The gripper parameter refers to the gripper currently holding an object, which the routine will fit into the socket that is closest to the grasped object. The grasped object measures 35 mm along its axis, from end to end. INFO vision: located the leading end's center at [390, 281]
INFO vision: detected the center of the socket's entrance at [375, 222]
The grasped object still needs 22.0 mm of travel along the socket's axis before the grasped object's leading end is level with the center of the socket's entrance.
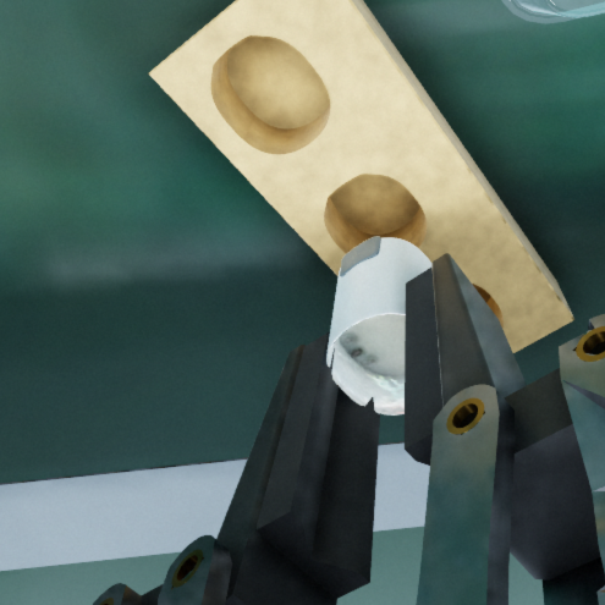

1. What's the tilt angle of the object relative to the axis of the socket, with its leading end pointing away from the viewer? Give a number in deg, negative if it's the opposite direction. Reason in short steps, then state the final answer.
If it were straight, the object would be seen about 33° from end-on
It's seen about 33° from end-on
Its rear end leans 33 - 33 = 0°
=> 0
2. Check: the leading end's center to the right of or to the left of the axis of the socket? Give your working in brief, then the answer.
Leading end at [390, 281], socket at [375, 222]
Gap along the axis ≈ 22.0 mm
Pushed straight in, it lands at [388, 241]
Its miss has a component of 12.0 px to the right
Scale that way ≈ 3.3 px/mm
Offset = 12.0 / 3.3 = 3.6 mm
=> right
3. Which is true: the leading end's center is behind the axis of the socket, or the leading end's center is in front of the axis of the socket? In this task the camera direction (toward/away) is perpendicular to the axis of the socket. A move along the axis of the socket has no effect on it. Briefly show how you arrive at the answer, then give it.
Leading end at [390, 281], socket at [375, 222]
Gap along the axis ≈ 22.0 mm
Pushed straight in, it lands at [388, 241]
Its miss has a component of 20.1 px away from the viewer
Scale that way ≈ 2.89 px/mm
Offset = 20.1 / 2.89 = 7.0 mm
=> behind
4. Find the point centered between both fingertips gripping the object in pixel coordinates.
[392, 342]
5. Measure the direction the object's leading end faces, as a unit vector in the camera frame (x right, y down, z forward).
[-0.05, -0.52, 0.86]
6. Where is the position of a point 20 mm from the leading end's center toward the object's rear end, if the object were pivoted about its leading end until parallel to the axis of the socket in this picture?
[392, 325]
